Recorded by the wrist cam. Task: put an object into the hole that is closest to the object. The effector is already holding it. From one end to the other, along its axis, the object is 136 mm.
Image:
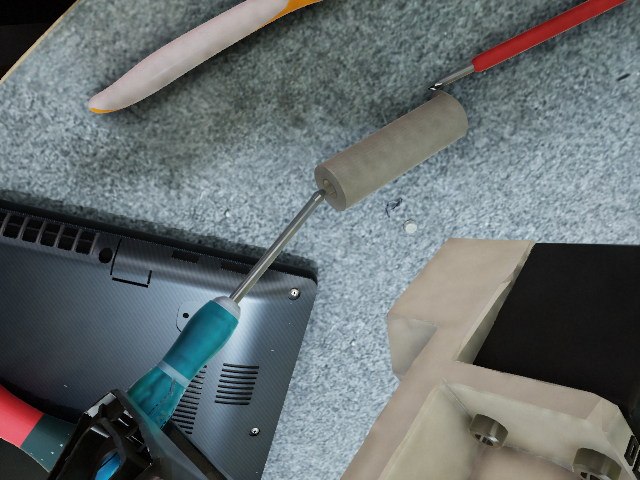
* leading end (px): (323, 190)
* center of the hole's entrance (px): (329, 188)
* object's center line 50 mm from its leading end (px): (236, 301)
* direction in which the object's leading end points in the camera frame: [0.57, -0.75, 0.34]
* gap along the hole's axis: 2.4 mm
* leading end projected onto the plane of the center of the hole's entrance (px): (329, 187)
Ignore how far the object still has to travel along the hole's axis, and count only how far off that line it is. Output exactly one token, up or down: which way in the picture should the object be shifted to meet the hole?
down
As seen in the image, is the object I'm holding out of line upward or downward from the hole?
upward
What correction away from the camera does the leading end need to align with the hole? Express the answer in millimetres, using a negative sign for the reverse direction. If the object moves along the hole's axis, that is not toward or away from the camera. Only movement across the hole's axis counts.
+0.1
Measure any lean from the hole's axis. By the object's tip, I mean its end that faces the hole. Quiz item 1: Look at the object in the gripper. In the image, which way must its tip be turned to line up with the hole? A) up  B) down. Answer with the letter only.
B
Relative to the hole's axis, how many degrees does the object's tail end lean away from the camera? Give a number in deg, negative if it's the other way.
-2
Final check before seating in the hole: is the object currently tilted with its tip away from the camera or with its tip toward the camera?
It is tilted with its tip 2° away from the camera.
